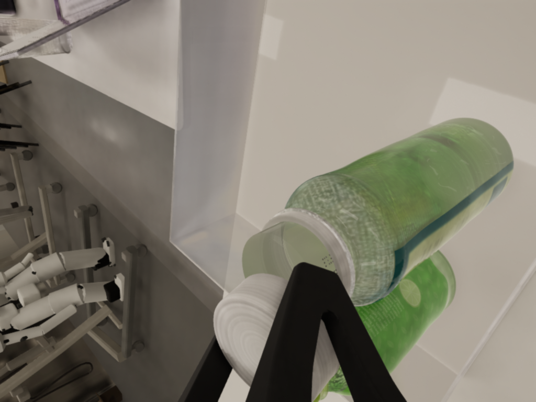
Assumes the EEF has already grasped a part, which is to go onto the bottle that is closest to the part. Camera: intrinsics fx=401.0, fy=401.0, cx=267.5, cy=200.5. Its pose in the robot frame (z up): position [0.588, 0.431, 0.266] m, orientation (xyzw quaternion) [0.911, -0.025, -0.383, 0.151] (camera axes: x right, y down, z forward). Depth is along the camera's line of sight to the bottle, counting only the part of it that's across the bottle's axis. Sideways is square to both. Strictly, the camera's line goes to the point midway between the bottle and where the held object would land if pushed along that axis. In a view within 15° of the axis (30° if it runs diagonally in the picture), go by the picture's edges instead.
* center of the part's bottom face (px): [284, 328]
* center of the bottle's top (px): [276, 280]
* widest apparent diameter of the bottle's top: 103 px
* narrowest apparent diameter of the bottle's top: 62 px
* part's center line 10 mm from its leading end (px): [265, 348]
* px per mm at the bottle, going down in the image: 3.0
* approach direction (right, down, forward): [0.69, -0.29, 0.66]
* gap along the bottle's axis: 8 mm
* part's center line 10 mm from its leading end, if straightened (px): [263, 345]
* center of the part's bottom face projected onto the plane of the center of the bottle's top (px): [301, 316]
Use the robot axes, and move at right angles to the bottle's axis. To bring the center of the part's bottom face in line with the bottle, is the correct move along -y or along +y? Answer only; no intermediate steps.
+y
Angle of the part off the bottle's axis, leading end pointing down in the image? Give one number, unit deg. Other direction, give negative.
-7
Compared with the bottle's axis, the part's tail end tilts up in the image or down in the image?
down
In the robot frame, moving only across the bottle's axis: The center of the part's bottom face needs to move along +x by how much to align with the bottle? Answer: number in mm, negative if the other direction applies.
-9
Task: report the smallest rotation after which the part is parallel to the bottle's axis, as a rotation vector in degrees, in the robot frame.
[-5, -5, 0]
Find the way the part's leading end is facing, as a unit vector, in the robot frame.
[-0.09, 0.09, -0.99]
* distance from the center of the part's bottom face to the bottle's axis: 14 mm
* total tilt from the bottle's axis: 7 deg
